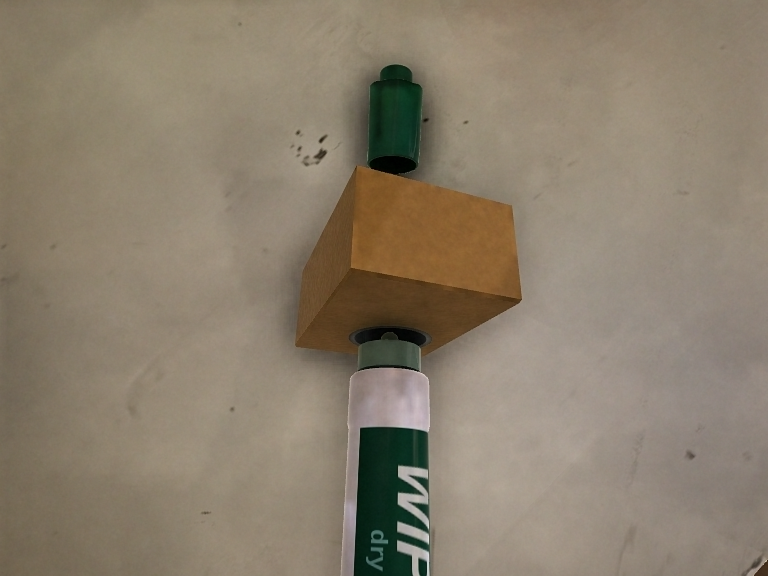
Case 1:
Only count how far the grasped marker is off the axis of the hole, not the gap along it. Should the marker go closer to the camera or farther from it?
Farther
